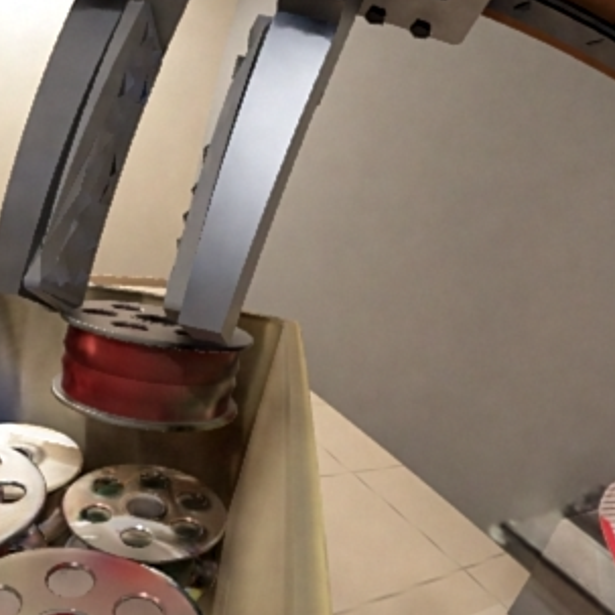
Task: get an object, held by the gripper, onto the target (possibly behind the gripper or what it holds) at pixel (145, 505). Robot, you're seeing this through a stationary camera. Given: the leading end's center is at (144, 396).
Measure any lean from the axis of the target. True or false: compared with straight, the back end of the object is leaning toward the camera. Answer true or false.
false
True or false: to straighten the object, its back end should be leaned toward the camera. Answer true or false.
true
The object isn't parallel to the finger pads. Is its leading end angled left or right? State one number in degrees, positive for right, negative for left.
0
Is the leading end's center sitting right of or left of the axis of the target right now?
left
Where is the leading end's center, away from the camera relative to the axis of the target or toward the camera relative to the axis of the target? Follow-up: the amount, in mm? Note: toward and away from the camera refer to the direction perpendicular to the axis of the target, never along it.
1.0 mm away
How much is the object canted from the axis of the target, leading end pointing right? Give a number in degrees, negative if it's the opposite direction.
-2
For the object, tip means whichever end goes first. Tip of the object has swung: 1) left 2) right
1
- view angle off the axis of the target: 55°
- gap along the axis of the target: 17.6 mm
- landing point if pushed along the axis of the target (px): (134, 500)
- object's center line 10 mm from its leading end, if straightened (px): (153, 328)
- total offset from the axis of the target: 2.1 mm
